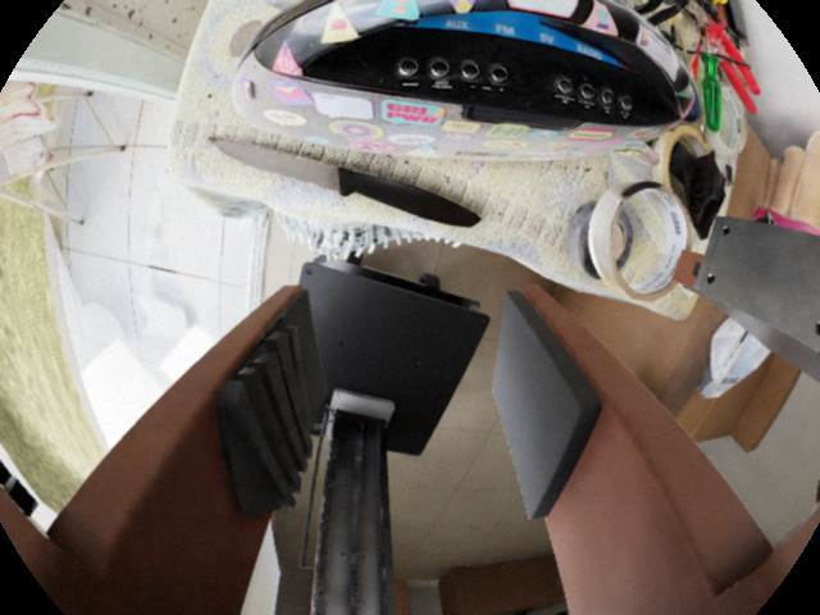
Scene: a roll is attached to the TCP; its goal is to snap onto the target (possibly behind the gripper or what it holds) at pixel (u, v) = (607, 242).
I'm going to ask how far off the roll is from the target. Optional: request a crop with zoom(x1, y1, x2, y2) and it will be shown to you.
zoom(520, 130, 730, 340)
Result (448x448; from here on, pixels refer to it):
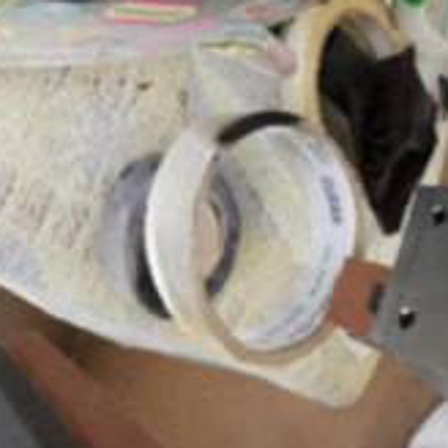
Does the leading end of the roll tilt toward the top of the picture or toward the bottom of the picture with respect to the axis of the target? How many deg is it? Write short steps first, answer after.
Leading end at (242, 229)
20 mm back along its center line: (274, 236)
If it were straight, that would be at (276, 241)
The difference has a component of 4.2 px toward the top of the picture
At about 2.69 px/mm, that's 4.2 / 2.69 = 1.6 mm
Its tail end leans asin(1.6 / 20) = 5° that way, so its leading end points toward the bottom of the picture
So: down, 5 degrees
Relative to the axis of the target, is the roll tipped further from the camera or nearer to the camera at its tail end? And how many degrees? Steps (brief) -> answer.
If it were straight, the roll would be seen about 45° from end-on
It's seen about 40° from end-on
Its tail end leans 45 - 40 = 5° nearer to the camera, so its leading end points further from the camera
So: nearer, 5 degrees
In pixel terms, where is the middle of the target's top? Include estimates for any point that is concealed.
(186, 241)
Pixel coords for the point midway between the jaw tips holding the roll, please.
(351, 298)
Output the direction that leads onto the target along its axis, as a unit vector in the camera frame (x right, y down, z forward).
[-0.08, -0.39, 0.92]
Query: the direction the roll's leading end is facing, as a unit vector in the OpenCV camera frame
[0.00, -0.31, 0.95]
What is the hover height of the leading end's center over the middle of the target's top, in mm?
30.9 mm
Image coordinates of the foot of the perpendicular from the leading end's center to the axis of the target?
(232, 259)
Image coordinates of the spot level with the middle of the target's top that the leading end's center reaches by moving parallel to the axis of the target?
(195, 213)
